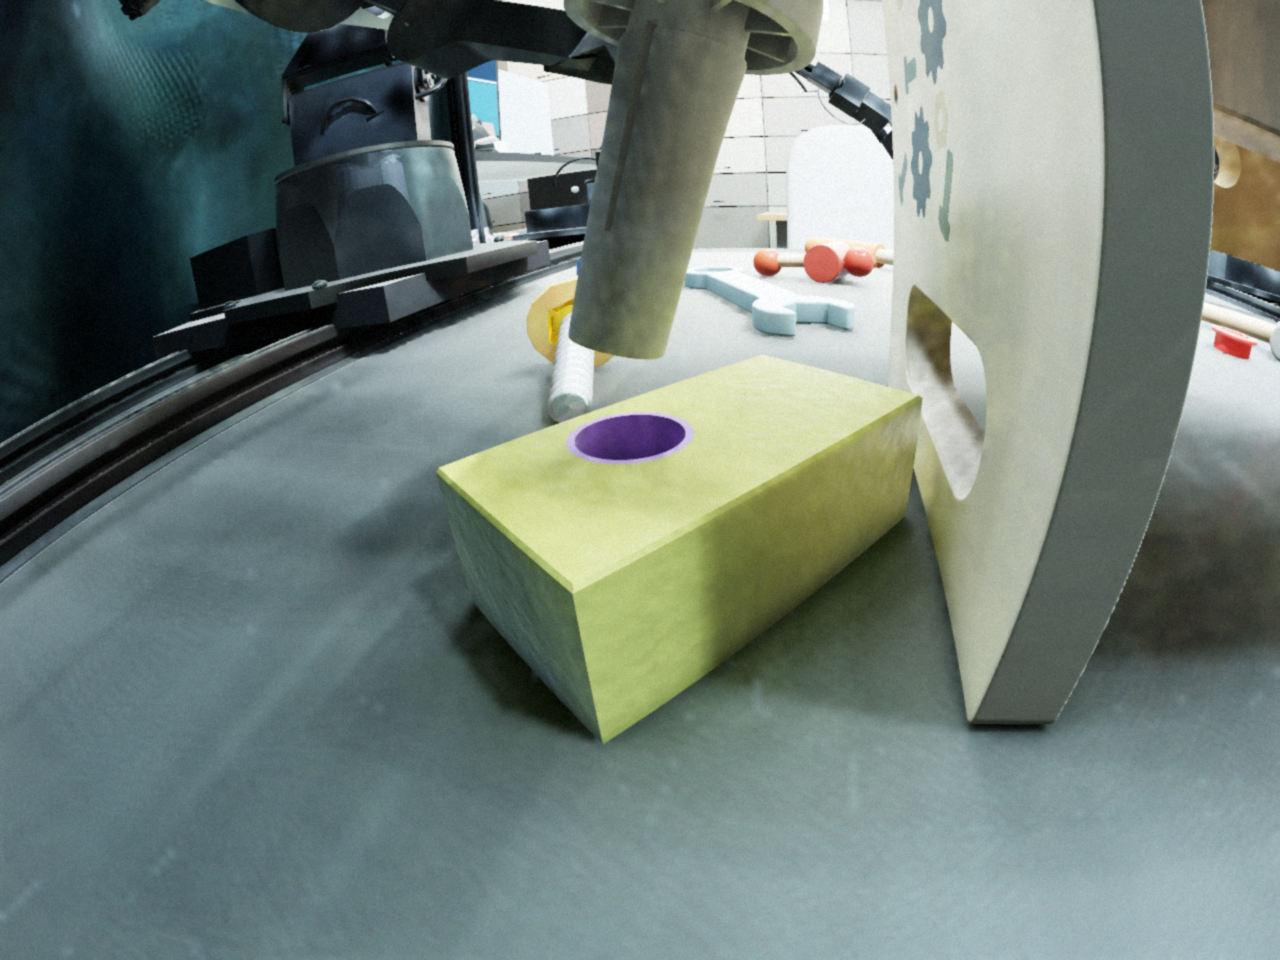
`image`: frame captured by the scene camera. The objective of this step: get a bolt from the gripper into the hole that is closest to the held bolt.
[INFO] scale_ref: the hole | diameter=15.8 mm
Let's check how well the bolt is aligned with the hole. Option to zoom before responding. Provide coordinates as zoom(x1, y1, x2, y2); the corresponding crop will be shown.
zoom(140, 0, 830, 690)
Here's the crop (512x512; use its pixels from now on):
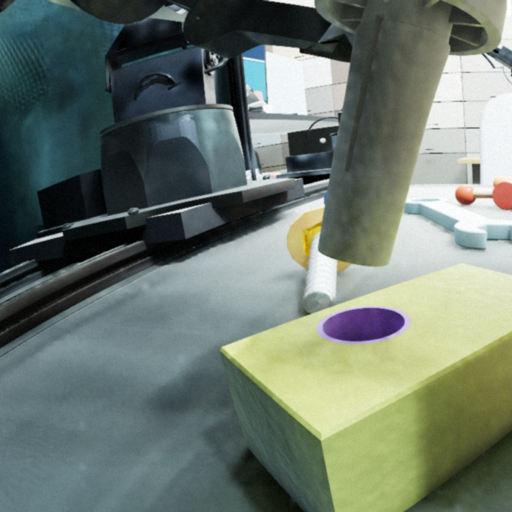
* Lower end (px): [353, 256]
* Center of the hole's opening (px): [363, 323]
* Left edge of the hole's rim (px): [322, 327]
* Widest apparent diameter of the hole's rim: 83 px
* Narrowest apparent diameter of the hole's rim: 33 px
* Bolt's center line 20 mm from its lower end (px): [376, 152]
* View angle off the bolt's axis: 79°
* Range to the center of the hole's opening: 8.1 cm
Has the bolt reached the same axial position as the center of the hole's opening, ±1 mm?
No
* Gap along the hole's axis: 12.3 mm
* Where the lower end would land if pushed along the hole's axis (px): [358, 316]
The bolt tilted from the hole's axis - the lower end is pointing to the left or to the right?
Left
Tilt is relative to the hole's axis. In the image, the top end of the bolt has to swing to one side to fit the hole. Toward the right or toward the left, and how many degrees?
Toward the left, 17°
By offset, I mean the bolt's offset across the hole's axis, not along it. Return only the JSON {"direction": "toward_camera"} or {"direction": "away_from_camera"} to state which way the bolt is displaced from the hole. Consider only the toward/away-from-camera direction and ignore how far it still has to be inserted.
{"direction": "away_from_camera"}
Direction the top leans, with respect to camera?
Away from the camera.
